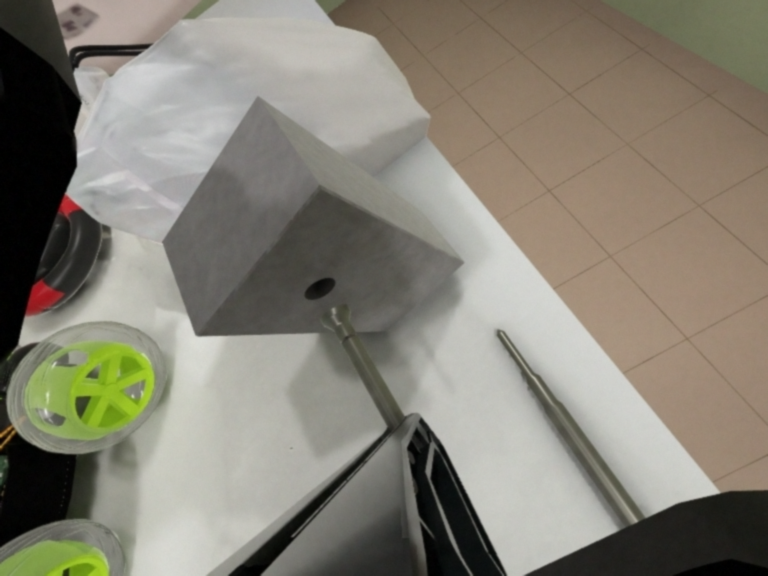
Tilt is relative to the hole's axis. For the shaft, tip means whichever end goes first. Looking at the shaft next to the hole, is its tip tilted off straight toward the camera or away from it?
Its tip is tilted off toward the camera.
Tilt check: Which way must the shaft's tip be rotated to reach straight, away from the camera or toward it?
The tip must be rotated 7° away from the camera.
